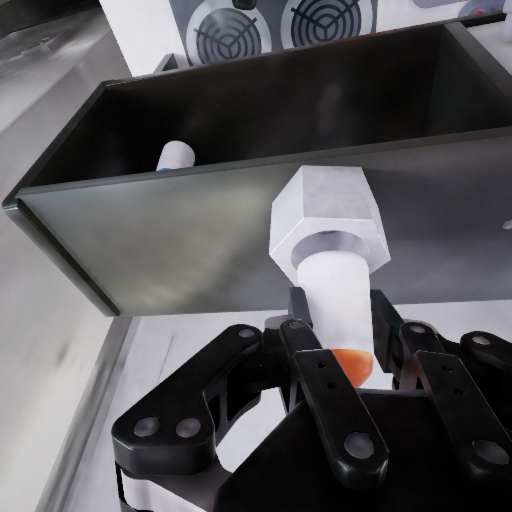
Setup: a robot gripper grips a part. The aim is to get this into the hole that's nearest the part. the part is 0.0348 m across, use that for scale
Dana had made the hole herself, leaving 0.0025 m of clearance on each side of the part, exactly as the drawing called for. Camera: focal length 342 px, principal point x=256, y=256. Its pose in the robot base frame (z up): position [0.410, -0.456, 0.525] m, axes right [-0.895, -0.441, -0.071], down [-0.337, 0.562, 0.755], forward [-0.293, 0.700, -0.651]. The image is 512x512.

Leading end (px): x=331, y=264
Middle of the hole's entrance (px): x=329, y=257
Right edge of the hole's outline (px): x=369, y=254
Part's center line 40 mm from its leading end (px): x=338, y=343
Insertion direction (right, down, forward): [0.07, -0.76, 0.65]
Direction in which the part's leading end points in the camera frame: [0.03, -0.89, 0.46]
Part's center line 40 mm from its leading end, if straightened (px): x=338, y=336
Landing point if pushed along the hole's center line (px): x=330, y=258
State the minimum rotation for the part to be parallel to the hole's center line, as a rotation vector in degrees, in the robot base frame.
[11, 8, 0]
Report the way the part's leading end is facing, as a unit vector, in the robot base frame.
[0.14, -0.19, -0.97]
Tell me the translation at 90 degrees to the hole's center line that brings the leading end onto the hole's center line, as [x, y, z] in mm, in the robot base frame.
[0.9, 0.2, 0.0]
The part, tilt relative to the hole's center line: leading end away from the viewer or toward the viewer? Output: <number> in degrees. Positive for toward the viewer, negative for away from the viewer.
13
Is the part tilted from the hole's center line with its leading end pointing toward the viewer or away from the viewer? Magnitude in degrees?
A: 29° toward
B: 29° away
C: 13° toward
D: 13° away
C
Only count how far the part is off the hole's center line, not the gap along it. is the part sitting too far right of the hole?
yes
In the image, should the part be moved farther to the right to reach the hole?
No
